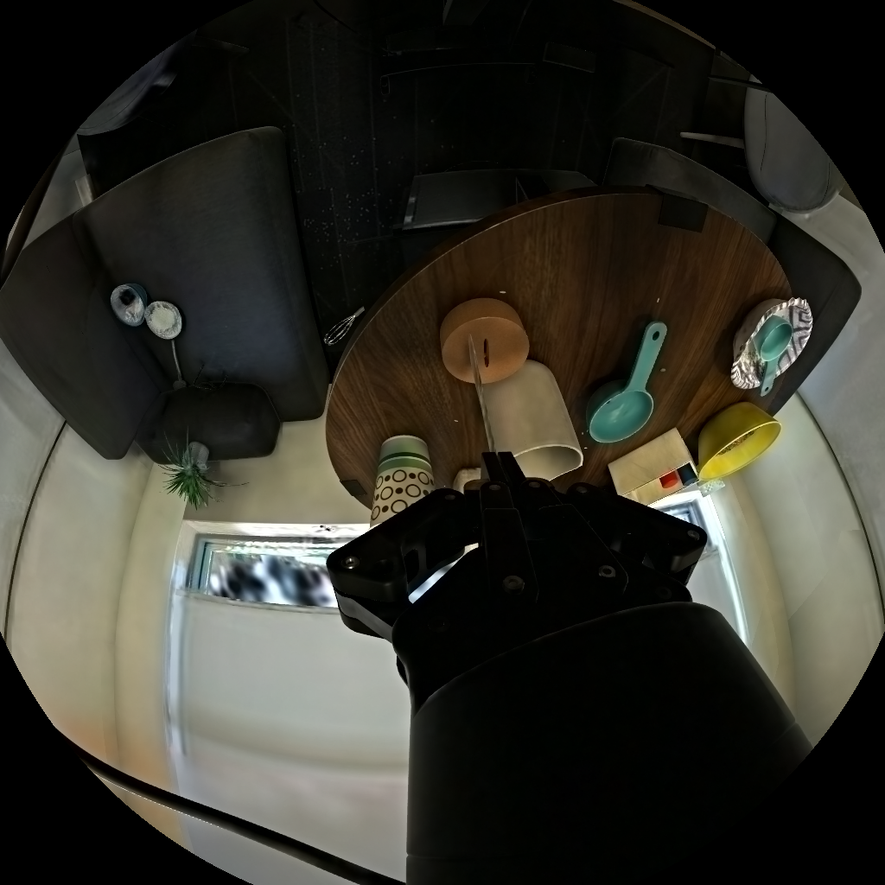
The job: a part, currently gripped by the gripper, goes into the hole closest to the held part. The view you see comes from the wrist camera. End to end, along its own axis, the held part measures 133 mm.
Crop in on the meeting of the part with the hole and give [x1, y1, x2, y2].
[370, 300, 570, 500]
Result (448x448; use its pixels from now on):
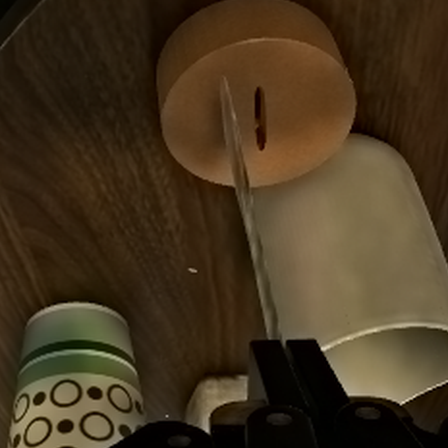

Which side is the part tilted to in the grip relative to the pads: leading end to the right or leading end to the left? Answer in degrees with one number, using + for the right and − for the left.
-2

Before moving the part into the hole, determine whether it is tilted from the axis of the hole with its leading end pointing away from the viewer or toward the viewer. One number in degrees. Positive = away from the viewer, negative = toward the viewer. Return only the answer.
10

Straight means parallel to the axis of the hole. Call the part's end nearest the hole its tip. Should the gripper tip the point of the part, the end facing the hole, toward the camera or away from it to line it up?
Toward the camera

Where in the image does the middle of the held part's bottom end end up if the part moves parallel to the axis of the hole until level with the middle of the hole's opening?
[223, 99]

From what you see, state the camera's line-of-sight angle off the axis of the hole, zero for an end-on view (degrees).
42

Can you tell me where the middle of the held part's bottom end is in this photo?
[226, 114]

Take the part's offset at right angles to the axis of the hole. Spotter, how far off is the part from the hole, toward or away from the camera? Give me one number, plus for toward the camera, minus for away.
+13.2 mm

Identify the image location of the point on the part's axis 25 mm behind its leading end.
[235, 154]

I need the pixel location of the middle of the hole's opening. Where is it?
[260, 119]
